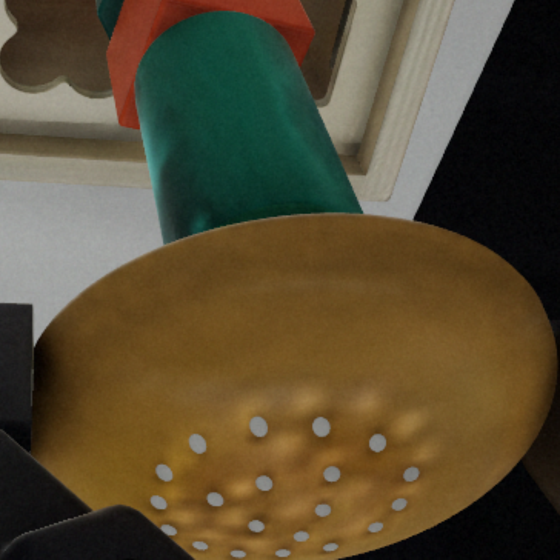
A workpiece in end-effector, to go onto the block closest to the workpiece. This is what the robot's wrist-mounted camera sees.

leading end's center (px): [277, 378]
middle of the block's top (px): [280, 287]
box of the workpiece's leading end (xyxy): [20, 206, 541, 503]
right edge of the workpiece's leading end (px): [543, 322]
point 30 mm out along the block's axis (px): [328, 439]
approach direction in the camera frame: [-0.06, -0.57, 0.82]
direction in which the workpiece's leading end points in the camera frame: [-0.05, -0.74, 0.68]
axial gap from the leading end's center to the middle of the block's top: 14.9 mm
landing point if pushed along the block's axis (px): [257, 308]
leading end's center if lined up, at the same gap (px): [302, 357]
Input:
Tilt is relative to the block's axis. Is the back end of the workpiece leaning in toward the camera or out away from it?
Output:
away
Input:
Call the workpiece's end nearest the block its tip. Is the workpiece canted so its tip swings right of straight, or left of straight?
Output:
Right
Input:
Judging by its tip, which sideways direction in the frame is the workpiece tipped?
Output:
Right
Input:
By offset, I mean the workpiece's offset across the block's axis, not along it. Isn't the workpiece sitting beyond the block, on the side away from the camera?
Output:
Yes
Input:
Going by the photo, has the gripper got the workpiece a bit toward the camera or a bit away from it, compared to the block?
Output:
A bit away from the camera, 2.7 mm.
